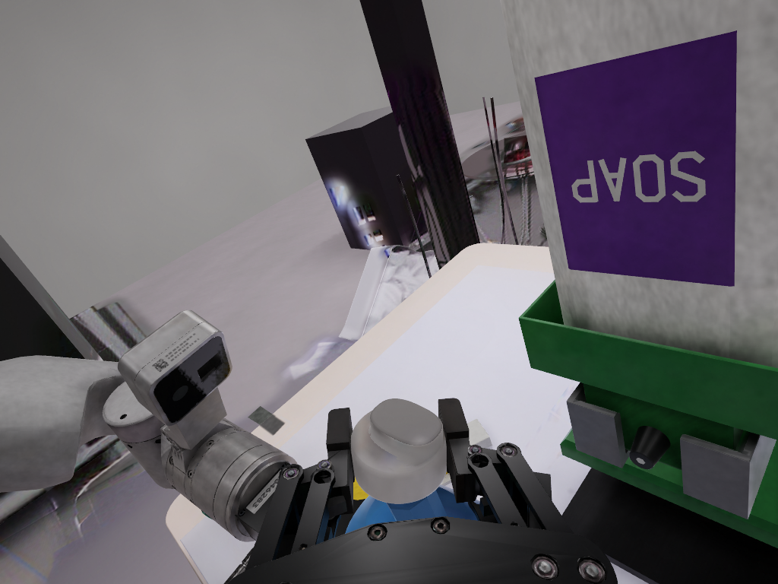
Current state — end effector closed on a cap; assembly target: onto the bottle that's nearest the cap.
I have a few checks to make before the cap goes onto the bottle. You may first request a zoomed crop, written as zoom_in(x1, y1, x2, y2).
zoom_in(340, 400, 490, 550)
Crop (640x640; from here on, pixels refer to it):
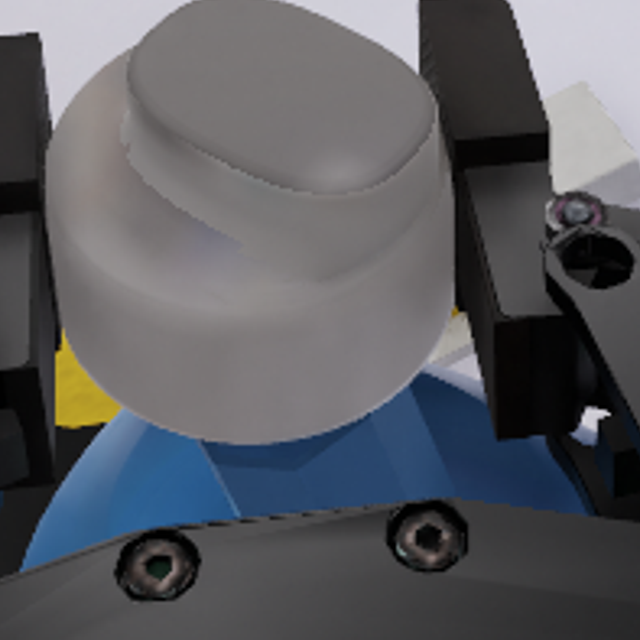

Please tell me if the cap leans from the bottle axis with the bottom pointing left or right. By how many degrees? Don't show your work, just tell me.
Left, 15°

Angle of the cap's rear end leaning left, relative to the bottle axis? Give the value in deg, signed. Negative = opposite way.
-15

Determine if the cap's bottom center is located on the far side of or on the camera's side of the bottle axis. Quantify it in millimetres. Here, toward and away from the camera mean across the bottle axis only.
Far side, 6.1 mm

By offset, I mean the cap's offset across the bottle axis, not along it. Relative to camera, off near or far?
Far

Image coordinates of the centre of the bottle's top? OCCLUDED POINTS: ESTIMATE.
(282, 373)

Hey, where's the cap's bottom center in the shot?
(255, 273)

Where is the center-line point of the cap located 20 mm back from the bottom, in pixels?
(241, 95)

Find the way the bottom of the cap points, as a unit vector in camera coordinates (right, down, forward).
[0.07, 0.88, 0.47]

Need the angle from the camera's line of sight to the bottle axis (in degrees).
42°

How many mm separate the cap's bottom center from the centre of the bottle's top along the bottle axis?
5.1 mm

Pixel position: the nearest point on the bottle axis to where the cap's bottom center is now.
(263, 333)

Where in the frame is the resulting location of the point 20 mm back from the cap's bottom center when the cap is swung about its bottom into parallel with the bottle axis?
(175, 106)

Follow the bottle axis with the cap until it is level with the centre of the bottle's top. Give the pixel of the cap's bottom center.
(274, 312)
